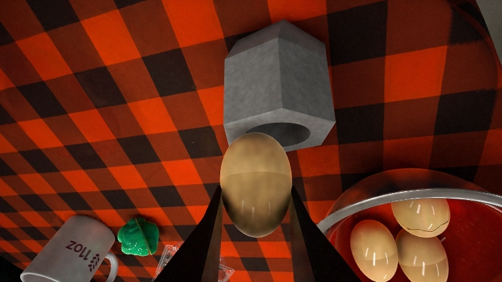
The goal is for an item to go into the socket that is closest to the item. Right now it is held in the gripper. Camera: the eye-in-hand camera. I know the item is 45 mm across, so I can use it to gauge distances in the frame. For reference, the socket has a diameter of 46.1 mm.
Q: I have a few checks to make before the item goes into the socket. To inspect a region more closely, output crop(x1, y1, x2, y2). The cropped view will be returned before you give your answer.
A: crop(140, 40, 370, 270)
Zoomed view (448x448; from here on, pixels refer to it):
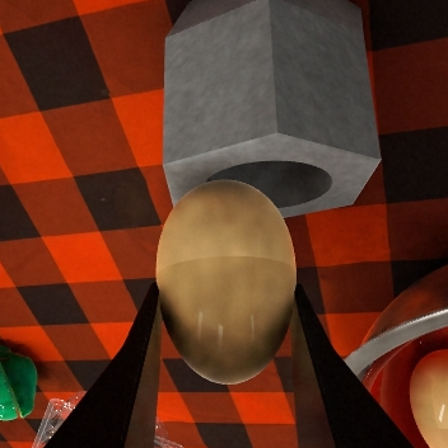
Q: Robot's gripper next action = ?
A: Move the item 1.54 cm to the right and 0.92 cm further from the camera. Then guide it straight in.
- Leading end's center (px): [223, 183]
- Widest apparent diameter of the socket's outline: 130 px
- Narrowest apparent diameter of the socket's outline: 48 px
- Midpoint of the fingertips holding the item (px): [229, 296]
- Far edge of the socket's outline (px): [265, 209]
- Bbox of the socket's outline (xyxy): [203, 160, 332, 209]
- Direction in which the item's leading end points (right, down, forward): [-0.03, -0.94, 0.35]
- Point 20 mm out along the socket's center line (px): [270, 241]
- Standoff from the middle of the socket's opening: 0.16 cm
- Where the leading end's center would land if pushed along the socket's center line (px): [222, 179]
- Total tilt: 1°
